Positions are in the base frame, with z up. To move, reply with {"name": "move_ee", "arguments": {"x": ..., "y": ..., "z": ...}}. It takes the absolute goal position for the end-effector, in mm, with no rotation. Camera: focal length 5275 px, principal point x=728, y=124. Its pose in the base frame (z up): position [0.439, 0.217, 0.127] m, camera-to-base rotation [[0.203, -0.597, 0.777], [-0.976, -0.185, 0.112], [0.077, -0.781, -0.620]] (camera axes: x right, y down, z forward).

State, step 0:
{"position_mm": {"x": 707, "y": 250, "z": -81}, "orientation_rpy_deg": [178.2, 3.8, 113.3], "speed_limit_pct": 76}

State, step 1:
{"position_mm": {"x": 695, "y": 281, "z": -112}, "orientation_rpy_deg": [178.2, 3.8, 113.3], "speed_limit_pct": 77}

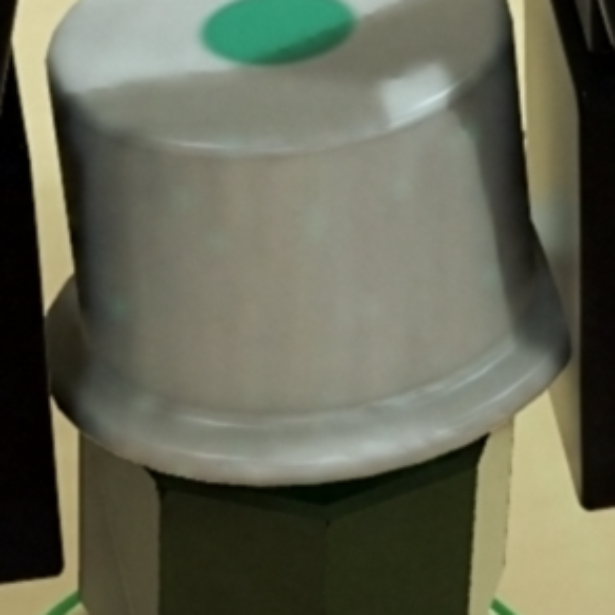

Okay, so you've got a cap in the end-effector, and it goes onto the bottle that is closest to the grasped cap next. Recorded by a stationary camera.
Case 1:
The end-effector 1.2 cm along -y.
{"name": "move_ee", "arguments": {"x": 695, "y": 269, "z": -112}}
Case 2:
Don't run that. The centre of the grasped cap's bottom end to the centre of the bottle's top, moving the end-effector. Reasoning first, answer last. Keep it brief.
Now at {"x": 695, "y": 281, "z": -112}
Move by {"x": 2, "y": 1, "z": -5}
x: 695 + 2 = 697
y: 281 + 1 = 282
z: -112 - 5 = -117
Final answer: {"name": "move_ee", "arguments": {"x": 697, "y": 282, "z": -117}}
